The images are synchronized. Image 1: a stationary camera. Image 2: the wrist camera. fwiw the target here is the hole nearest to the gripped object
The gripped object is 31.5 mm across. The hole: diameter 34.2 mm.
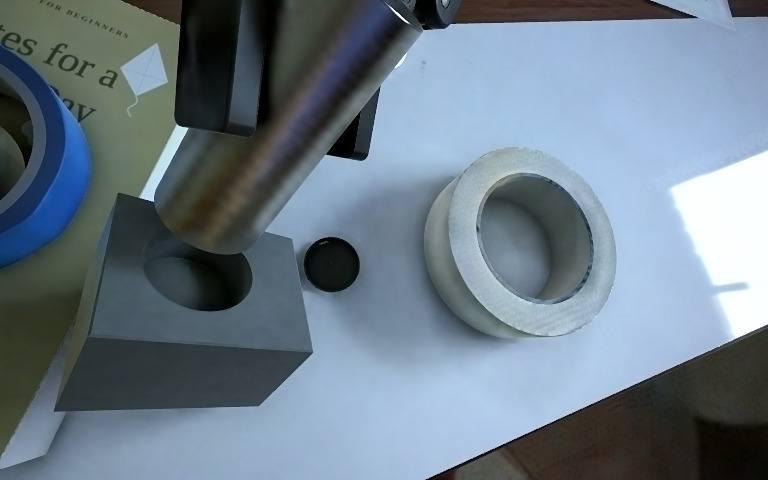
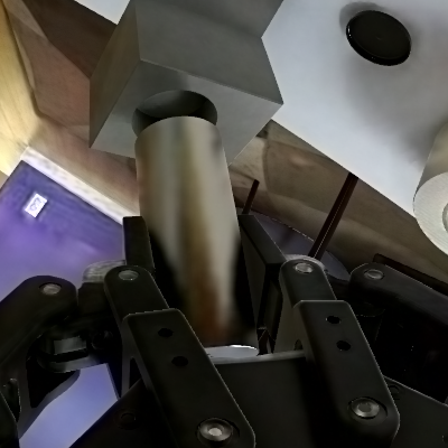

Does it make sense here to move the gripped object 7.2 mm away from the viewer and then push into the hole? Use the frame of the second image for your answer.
Not yet. Swing the gripped object's rear end 2.9° toward the viewer, pivoting on its leading end. Then make that move, and push it straight in.
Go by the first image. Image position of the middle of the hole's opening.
(201, 266)
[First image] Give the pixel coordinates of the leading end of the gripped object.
(211, 212)
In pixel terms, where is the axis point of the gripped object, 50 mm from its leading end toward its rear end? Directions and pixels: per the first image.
(298, 81)
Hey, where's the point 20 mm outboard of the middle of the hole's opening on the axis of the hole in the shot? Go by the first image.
(226, 225)
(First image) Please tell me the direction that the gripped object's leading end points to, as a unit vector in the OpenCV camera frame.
[-0.64, 0.60, 0.48]
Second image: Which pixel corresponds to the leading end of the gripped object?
(178, 144)
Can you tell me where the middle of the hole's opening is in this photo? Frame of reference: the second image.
(174, 121)
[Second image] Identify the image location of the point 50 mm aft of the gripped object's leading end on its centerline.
(195, 273)
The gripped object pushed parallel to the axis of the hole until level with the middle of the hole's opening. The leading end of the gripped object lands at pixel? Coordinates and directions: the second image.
(173, 108)
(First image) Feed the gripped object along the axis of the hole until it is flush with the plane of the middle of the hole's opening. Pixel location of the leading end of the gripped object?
(190, 249)
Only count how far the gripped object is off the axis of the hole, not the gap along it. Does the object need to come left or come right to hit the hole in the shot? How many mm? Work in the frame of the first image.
Right, 5.6 mm
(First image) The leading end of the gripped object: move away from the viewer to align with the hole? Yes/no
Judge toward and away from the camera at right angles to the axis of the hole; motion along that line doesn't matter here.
No
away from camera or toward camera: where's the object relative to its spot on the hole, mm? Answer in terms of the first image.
away from camera, 4.5 mm
